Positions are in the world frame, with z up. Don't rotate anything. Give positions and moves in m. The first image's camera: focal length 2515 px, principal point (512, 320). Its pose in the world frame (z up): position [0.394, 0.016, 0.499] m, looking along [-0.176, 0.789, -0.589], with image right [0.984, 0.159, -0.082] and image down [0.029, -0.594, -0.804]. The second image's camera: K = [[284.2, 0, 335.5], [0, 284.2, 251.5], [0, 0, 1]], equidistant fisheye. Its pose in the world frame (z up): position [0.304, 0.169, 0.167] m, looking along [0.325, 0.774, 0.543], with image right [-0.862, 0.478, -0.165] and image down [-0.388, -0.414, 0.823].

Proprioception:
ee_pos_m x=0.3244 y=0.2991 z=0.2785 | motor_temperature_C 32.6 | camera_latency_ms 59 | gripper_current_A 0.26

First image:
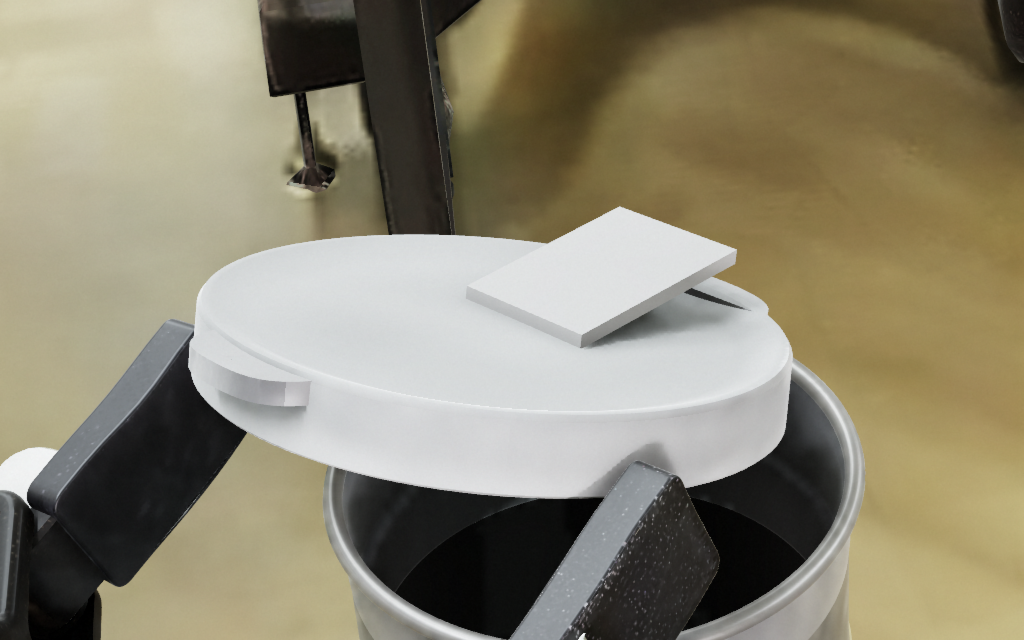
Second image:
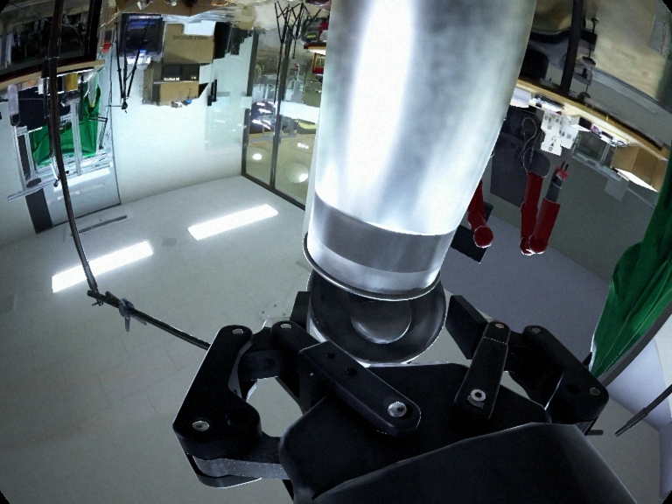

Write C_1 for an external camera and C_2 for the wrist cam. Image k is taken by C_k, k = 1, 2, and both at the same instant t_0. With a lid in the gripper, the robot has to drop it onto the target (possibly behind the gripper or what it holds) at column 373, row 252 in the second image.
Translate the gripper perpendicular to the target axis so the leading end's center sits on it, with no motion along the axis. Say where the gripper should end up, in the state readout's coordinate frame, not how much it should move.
x=0.3373 y=0.3072 z=0.2785
